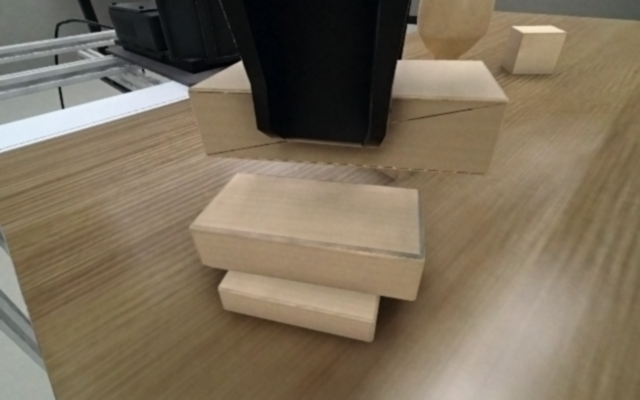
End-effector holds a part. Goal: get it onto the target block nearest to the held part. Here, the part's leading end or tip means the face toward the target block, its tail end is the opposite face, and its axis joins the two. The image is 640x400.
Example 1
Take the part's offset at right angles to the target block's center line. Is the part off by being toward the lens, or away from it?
Away from the lens, 1.5 mm.
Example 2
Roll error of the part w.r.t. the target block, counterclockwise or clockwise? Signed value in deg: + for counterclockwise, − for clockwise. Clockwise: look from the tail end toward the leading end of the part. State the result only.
0
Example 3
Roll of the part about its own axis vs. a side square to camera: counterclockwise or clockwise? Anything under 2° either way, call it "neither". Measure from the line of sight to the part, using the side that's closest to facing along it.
Clockwise
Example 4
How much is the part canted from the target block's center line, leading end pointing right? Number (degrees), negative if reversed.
1
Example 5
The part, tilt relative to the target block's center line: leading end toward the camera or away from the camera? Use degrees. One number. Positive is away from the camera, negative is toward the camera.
-1
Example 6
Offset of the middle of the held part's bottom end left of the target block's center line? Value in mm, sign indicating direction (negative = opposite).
-9.4
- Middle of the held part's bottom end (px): [345, 137]
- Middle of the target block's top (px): [311, 206]
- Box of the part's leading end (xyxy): [204, 111, 488, 178]
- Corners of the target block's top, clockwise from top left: [233, 169], [423, 187], [426, 259], [185, 227]
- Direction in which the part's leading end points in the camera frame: [0.05, 0.81, 0.58]
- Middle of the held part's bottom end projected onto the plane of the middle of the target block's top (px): [344, 201]
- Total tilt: 1°
